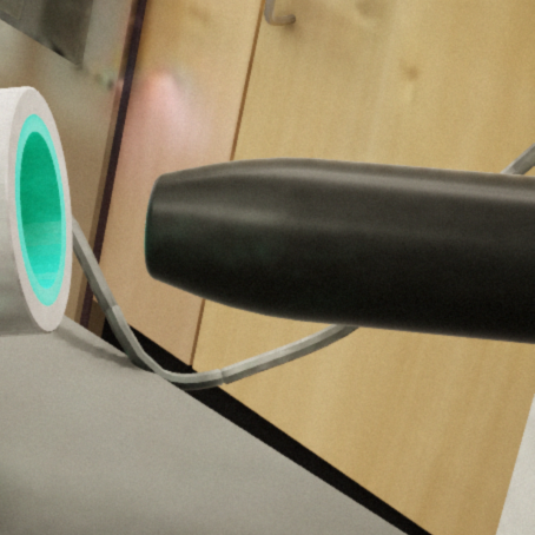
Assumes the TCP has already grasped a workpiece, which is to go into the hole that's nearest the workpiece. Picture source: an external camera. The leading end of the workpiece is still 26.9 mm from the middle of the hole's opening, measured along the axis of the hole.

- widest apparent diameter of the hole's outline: 157 px
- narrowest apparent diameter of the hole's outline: 40 px
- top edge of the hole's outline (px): [35, 131]
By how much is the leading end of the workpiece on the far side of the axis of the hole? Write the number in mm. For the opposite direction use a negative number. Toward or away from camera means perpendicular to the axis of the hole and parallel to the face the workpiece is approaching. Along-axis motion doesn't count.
0
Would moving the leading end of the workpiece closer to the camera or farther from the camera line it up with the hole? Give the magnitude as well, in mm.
0 mm
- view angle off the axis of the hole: 75°
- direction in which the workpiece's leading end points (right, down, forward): [-0.98, -0.09, 0.16]
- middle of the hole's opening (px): [41, 210]
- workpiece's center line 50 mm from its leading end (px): [360, 244]
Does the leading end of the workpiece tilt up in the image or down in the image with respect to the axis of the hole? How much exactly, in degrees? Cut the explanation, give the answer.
up, 9°
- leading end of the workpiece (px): [152, 225]
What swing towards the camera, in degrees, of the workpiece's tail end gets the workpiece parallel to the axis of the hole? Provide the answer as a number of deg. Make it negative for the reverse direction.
+3
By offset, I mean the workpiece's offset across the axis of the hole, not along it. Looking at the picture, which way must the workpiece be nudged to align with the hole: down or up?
Up
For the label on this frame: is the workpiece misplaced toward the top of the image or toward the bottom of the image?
Bottom
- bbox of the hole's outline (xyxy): [20, 131, 61, 288]
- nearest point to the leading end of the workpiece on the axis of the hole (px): [150, 201]
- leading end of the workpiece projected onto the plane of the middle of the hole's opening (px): [43, 234]
